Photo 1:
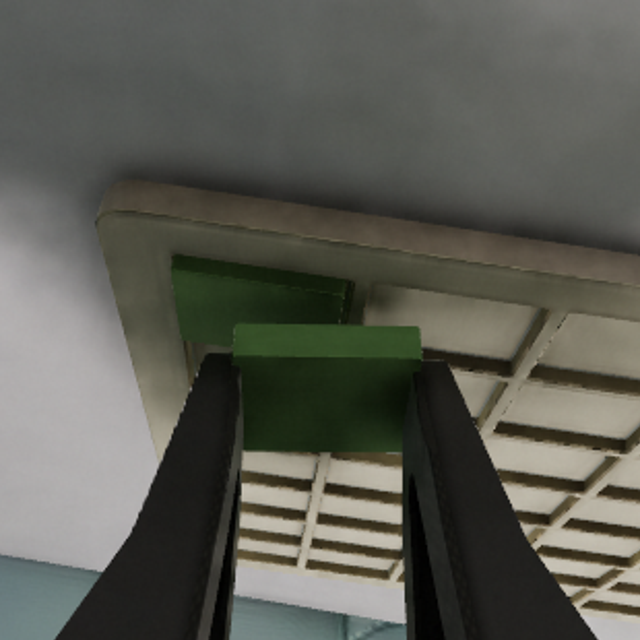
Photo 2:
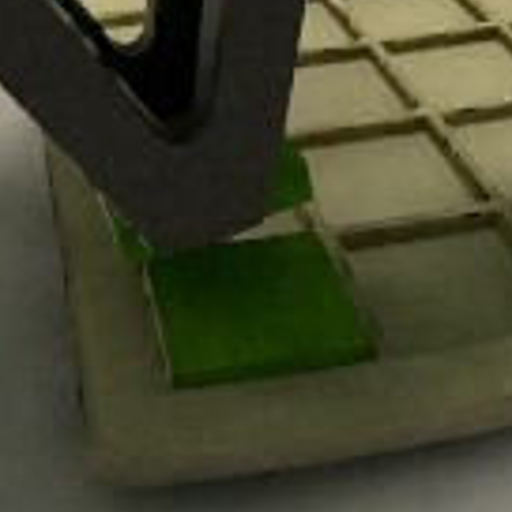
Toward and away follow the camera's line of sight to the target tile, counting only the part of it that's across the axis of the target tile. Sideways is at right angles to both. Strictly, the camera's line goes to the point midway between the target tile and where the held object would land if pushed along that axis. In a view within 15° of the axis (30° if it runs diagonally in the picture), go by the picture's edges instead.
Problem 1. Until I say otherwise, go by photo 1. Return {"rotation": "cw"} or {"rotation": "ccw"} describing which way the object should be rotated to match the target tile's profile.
{"rotation": "cw"}
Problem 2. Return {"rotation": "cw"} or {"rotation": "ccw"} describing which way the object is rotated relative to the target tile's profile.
{"rotation": "ccw"}
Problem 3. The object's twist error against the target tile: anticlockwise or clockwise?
The twist error is anticlockwise.
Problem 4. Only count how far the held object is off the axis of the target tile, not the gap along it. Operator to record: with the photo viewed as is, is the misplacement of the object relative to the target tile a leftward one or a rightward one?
Rightward
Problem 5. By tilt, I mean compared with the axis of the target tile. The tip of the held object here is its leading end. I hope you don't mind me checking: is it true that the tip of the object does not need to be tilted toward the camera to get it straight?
No
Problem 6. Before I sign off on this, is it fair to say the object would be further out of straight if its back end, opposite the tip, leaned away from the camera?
No
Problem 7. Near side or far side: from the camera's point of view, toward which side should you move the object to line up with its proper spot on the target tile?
Far side
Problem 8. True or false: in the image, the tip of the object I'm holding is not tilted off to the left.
False
